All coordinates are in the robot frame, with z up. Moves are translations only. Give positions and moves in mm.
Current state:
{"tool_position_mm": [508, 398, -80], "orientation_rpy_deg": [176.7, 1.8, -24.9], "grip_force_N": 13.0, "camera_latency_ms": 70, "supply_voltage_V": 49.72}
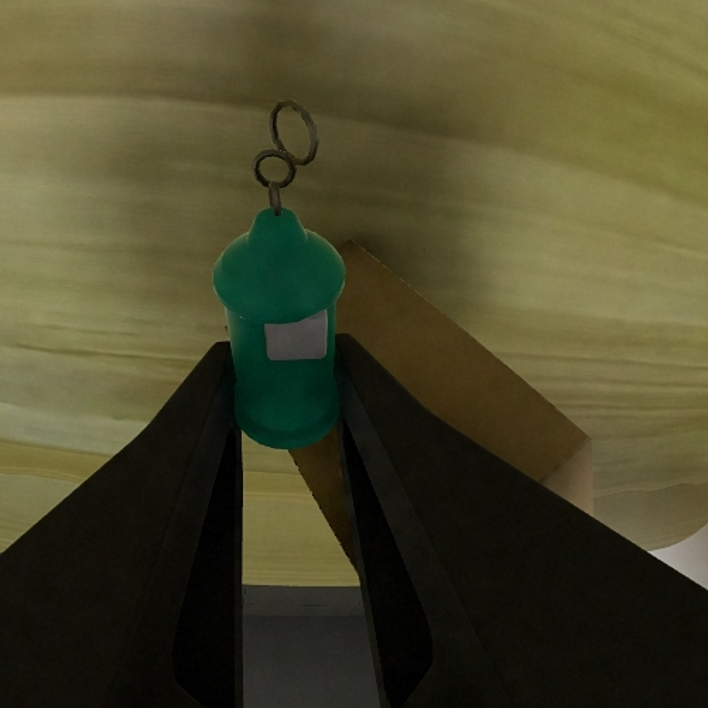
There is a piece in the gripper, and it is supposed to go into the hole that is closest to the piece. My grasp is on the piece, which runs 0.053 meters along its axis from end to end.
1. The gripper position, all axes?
[508, 398, -80]
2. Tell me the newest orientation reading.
[176.7, 1.8, -24.9]
